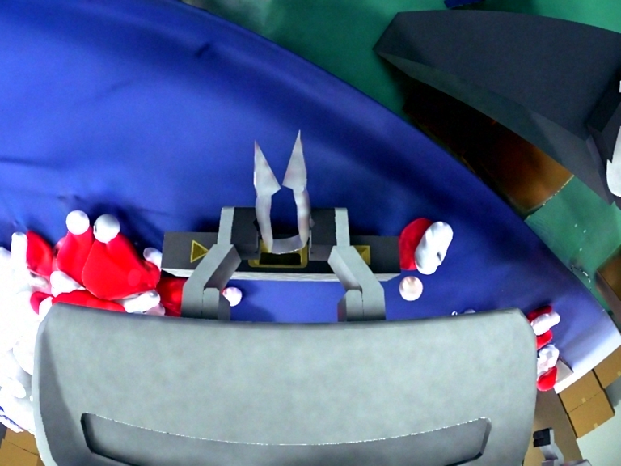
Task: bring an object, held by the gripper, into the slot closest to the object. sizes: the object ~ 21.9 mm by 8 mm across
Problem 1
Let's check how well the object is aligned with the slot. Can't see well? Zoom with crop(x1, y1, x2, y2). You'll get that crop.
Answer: crop(240, 180, 340, 280)
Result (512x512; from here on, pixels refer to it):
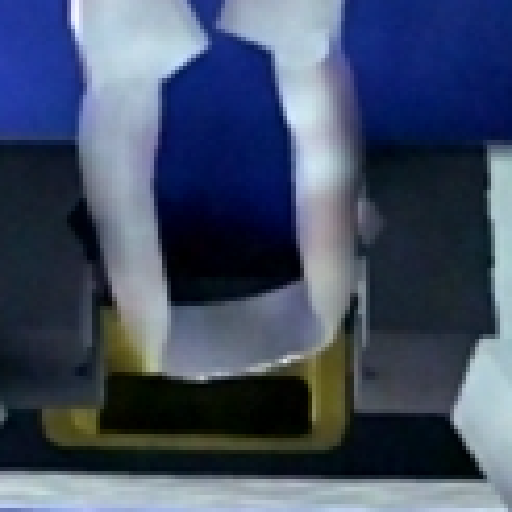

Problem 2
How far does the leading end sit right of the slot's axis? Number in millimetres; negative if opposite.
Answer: 4.8

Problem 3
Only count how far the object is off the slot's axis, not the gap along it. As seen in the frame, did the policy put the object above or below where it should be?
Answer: Above

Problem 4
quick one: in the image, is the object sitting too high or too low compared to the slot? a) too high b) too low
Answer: a

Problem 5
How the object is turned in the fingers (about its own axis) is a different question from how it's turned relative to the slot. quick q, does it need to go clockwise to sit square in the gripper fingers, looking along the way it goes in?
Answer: yes

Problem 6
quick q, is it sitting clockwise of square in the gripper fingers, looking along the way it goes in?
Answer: no

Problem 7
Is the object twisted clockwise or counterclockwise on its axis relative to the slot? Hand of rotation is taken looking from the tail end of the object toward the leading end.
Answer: counterclockwise

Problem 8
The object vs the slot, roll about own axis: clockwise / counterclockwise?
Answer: counterclockwise

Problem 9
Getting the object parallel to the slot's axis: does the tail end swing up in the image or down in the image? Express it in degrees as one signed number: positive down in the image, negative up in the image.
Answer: 1
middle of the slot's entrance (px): [194, 378]
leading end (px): [239, 338]
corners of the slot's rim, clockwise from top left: [75, 319], [317, 325], [316, 437], [69, 431]
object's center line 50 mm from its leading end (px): [223, 162]
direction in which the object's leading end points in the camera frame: [-0.05, 0.31, 0.95]

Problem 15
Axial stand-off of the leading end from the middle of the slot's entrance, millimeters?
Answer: Can't tell exactly from nearly end-on: about 0 to 9 mm. A look from the side would settle it.
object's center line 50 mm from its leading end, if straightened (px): [224, 169]
